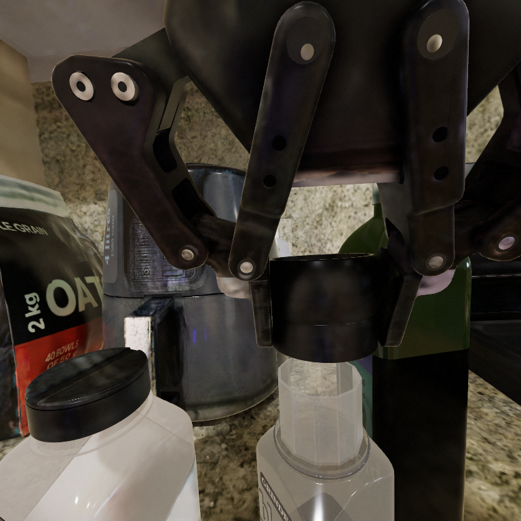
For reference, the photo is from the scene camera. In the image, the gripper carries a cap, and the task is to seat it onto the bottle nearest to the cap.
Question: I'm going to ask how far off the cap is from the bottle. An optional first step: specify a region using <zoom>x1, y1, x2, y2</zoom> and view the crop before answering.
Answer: <zoom>220, 240, 460, 480</zoom>
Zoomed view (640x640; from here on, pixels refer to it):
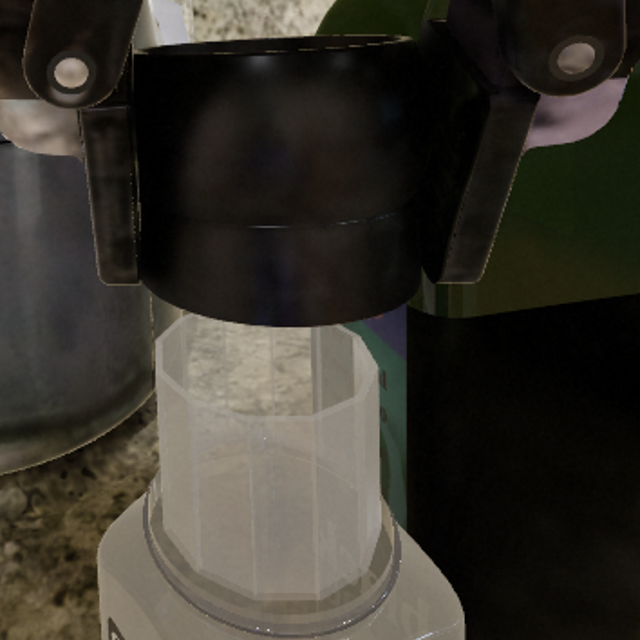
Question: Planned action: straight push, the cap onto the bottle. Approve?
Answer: Not yet. Tilt the cap's rear end 2.9 degrees to the near side, pivoting on its lower end. Shift the cap 3 mm left and 8 mm to the far side. Then slide it straight on.
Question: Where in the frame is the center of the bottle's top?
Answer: (260, 353)
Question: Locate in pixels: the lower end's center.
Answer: (273, 266)
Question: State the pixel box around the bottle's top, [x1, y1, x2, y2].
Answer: [153, 303, 375, 422]
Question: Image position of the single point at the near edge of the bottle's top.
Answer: (261, 422)
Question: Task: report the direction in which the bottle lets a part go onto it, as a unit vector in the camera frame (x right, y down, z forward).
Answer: [0.06, 0.99, 0.10]
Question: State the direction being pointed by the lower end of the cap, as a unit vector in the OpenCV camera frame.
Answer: [0.06, 1.00, 0.05]
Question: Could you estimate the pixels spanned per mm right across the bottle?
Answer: 5.4
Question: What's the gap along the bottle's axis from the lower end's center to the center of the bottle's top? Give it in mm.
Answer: 21 mm
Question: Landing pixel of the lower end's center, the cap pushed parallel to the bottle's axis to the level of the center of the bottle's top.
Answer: (277, 378)
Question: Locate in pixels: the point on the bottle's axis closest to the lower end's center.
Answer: (257, 248)
